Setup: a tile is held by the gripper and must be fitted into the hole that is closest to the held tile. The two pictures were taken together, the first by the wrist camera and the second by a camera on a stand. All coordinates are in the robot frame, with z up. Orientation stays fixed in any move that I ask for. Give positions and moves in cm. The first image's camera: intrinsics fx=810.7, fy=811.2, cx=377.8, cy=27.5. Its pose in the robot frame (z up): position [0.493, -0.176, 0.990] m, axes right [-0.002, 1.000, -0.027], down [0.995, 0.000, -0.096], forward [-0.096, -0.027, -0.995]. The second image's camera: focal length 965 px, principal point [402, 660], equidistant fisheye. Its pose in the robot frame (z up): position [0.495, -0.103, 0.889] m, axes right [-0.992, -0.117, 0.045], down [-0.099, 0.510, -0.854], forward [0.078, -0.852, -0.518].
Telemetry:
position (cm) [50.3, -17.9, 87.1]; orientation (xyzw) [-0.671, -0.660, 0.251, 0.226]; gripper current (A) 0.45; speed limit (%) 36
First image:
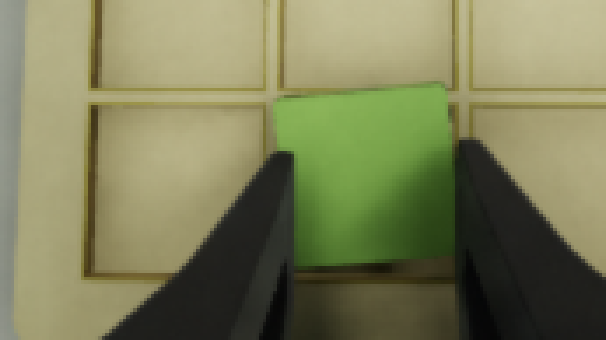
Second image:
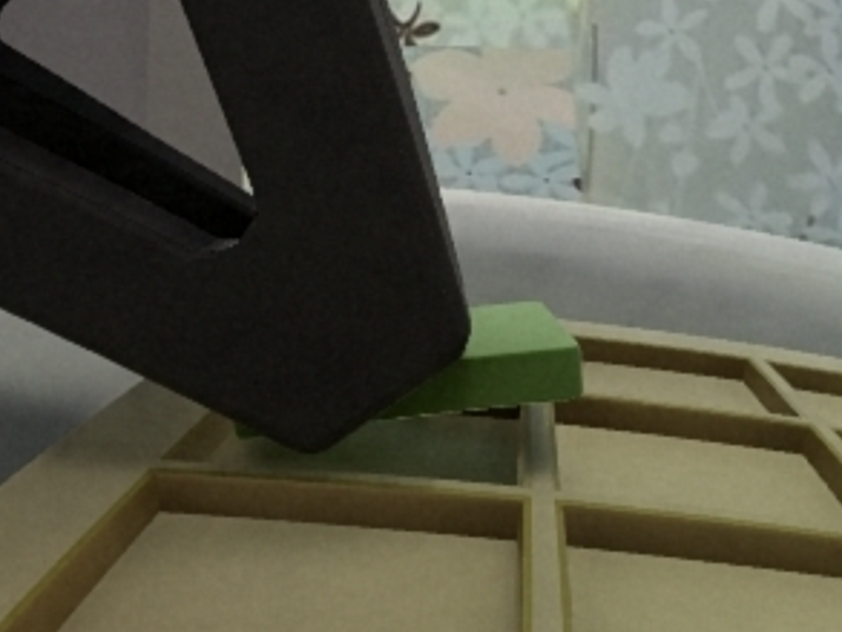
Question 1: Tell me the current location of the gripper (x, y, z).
[50.3, -17.9, 87.1]
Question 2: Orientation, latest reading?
[-0.671, -0.660, 0.251, 0.226]
